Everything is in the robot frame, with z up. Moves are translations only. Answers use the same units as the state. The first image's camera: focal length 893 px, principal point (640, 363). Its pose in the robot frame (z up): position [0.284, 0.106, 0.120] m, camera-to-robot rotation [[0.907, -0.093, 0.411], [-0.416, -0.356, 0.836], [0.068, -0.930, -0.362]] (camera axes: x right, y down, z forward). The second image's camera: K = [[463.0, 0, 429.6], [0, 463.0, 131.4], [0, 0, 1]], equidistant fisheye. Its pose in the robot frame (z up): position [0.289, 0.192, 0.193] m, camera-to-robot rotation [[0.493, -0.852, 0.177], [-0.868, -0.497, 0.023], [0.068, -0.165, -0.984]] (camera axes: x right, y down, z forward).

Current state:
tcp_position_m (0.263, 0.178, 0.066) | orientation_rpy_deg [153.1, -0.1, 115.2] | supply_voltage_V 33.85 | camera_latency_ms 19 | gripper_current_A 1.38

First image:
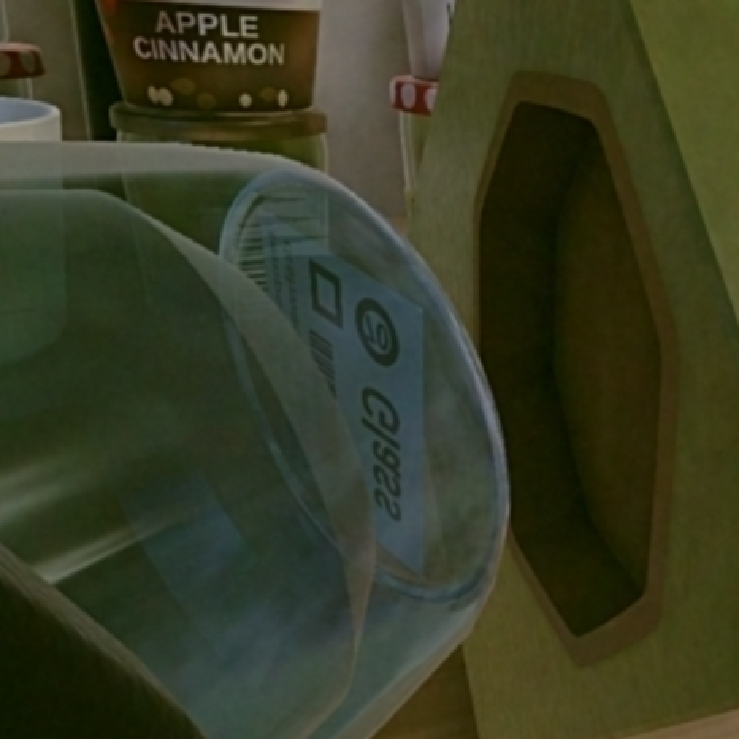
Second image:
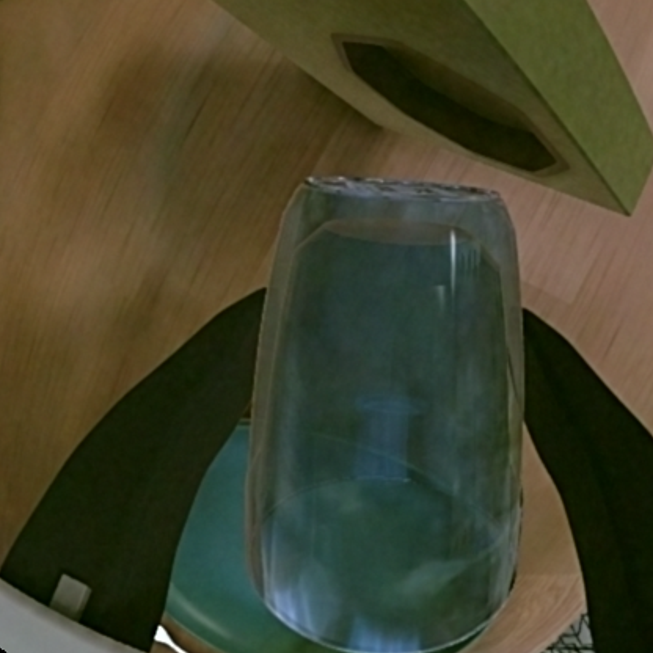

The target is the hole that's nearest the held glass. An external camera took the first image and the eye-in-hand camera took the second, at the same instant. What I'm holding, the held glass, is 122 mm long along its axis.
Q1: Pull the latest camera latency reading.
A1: 19 ms
